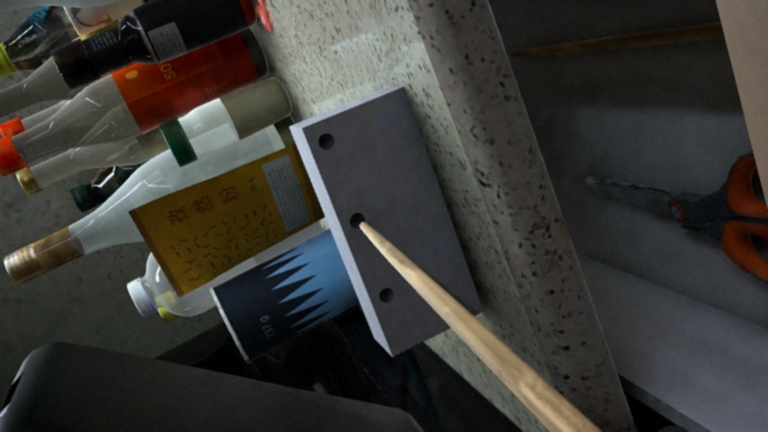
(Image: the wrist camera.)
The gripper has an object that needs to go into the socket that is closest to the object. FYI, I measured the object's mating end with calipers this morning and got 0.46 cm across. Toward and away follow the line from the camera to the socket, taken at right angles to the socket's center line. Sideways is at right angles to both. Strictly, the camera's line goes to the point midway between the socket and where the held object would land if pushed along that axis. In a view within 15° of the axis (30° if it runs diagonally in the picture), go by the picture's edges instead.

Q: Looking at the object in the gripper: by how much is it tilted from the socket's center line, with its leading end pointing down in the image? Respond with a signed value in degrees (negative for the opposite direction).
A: -5

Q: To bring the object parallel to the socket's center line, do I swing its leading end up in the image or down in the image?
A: down

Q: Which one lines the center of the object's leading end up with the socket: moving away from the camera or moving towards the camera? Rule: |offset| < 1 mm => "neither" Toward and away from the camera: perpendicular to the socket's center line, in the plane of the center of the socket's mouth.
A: away

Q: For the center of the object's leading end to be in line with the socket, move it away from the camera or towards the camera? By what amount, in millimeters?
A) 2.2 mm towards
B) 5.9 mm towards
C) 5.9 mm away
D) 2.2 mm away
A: D

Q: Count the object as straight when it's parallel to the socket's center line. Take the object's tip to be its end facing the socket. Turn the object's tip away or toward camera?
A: toward

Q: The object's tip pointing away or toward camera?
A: away
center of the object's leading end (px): [362, 224]
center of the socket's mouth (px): [357, 220]
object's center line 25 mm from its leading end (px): [374, 236]
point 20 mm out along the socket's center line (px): [369, 227]
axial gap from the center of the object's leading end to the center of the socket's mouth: 15.6 mm
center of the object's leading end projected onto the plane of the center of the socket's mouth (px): [353, 219]
